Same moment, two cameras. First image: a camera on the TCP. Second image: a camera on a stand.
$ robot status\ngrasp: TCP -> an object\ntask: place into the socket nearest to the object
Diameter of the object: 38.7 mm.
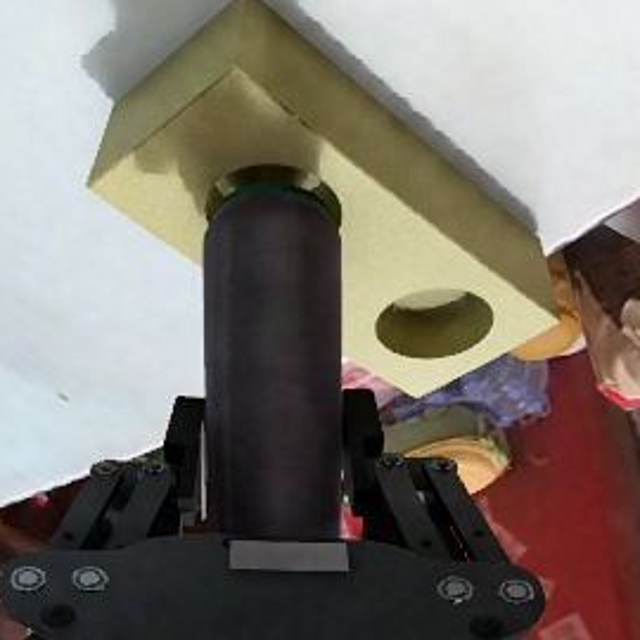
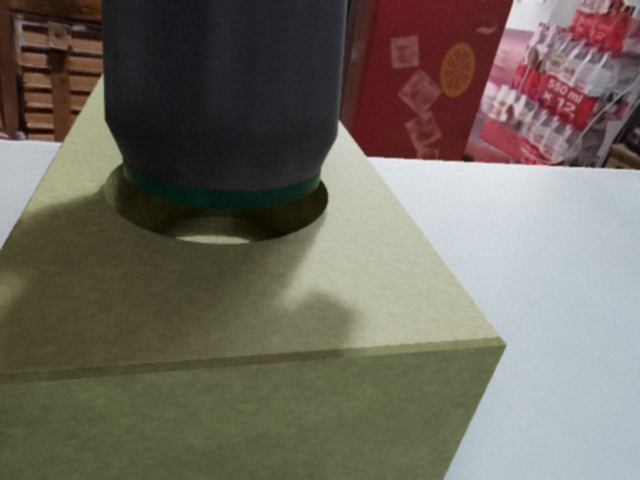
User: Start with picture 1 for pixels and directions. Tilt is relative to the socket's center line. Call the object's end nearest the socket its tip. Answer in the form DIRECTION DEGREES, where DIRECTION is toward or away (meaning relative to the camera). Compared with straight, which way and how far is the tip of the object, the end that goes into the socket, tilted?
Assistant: toward 3
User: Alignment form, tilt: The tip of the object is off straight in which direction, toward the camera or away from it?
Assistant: The tip is off straight by 3° toward the camera.
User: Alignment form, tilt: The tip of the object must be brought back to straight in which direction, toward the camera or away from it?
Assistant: The tip must be brought back 3° away from the camera.
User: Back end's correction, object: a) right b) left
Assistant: b
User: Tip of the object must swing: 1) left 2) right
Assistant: 2
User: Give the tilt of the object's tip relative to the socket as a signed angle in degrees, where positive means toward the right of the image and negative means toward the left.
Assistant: -3°
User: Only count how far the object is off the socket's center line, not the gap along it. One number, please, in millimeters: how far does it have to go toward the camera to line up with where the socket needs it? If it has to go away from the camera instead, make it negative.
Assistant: +1 mm
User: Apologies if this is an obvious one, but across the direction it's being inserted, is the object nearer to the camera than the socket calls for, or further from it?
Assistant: further
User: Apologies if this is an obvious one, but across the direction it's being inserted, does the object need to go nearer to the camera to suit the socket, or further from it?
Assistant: nearer
